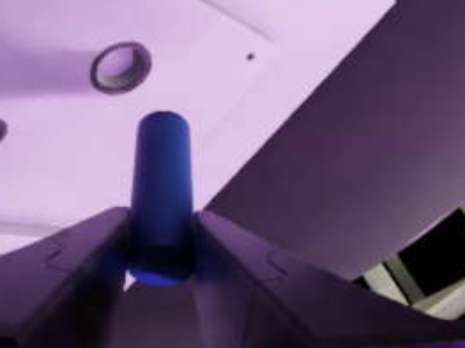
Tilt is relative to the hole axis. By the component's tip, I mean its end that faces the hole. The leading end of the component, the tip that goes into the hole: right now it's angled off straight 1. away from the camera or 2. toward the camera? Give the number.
1

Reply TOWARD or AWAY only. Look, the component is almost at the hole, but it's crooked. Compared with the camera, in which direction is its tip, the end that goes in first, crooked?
AWAY

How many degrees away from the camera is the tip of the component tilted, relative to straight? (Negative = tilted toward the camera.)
15°

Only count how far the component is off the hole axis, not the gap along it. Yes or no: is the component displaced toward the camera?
No

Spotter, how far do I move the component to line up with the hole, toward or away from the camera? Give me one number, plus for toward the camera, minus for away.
+4.1 mm

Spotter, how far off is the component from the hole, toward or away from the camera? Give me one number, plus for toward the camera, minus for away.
-4.1 mm

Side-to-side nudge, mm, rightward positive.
-2.6 mm

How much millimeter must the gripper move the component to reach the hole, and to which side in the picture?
2.6 mm to the left

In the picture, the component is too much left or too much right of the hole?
Too much right

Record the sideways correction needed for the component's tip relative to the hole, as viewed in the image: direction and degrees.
Left, 18°

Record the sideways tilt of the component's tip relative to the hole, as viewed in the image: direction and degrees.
Right, 18°
